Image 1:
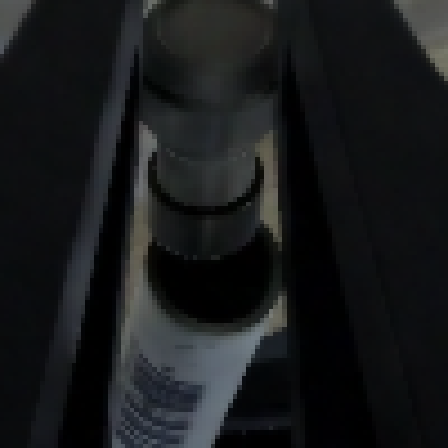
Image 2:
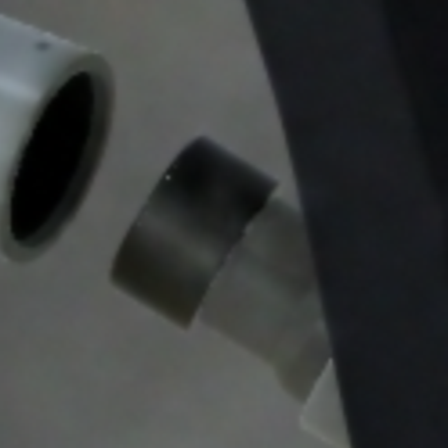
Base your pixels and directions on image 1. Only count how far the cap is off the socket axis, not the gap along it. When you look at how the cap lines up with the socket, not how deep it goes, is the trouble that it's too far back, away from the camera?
Yes
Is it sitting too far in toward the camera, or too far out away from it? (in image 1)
Too far out away from it
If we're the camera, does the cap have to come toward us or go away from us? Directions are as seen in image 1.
toward us
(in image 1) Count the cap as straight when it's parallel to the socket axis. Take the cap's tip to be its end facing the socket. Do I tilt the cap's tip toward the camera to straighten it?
No.
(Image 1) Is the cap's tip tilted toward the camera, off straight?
Yes.
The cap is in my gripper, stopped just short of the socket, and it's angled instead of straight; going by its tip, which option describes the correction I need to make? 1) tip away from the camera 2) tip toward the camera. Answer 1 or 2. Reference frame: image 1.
1
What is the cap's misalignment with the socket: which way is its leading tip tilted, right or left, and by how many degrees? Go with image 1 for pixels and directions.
Right, 11 degrees
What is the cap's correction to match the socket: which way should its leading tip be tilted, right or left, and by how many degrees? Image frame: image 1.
Left, 11 degrees
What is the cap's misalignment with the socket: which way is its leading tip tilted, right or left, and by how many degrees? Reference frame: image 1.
Right, 11 degrees
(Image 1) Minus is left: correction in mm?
2.9 mm
